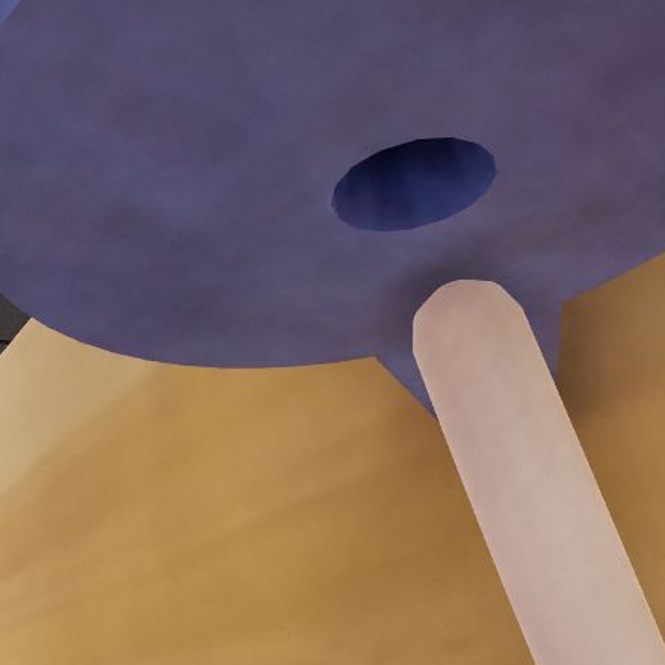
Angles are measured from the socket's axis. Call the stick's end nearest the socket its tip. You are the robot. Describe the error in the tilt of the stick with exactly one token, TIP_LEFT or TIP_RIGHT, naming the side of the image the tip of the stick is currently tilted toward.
TIP_LEFT
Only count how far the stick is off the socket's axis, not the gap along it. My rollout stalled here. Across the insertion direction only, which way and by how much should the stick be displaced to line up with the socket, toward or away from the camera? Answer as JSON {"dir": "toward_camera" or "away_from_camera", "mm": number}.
{"dir": "toward_camera", "mm": 9.2}
